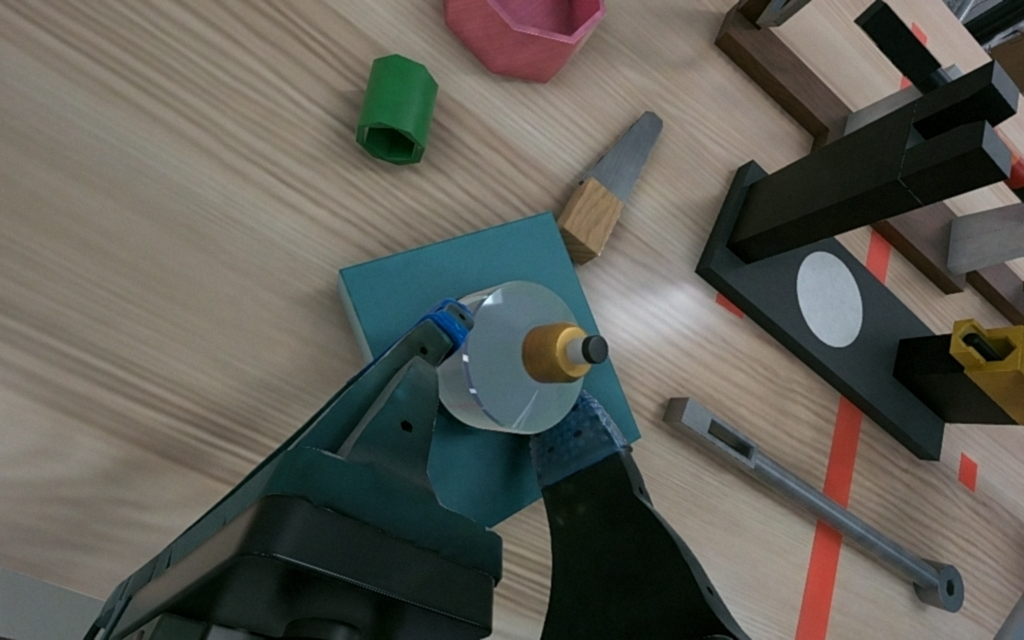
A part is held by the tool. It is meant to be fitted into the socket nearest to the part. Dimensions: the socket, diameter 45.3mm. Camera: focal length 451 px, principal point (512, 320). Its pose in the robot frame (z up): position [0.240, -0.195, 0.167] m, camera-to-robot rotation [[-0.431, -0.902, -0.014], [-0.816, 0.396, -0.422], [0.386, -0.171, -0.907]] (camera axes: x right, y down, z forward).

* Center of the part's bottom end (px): (490, 359)
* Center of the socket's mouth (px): (484, 360)
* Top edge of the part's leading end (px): (476, 293)
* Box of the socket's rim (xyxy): [416, 294, 544, 430]
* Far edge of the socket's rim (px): (542, 345)
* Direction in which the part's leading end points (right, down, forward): [-0.58, 0.12, 0.80]
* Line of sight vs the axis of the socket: 20°
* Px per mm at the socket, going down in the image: 3.0
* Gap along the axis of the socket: 5 mm
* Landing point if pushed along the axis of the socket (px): (484, 360)
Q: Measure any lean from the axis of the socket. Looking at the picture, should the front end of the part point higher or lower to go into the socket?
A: lower
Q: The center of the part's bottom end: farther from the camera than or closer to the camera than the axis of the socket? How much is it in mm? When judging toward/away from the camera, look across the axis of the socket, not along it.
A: 0 mm
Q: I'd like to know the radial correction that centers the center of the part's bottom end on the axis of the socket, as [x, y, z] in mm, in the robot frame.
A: [0.1, 0.1, 0.0]
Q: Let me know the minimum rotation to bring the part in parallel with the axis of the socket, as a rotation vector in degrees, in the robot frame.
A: [-11, 8, 0]
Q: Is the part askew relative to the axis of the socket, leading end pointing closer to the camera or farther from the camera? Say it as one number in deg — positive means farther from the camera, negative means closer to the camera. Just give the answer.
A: -12
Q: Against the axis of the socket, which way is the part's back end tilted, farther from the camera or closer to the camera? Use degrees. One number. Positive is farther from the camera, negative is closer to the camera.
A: 12
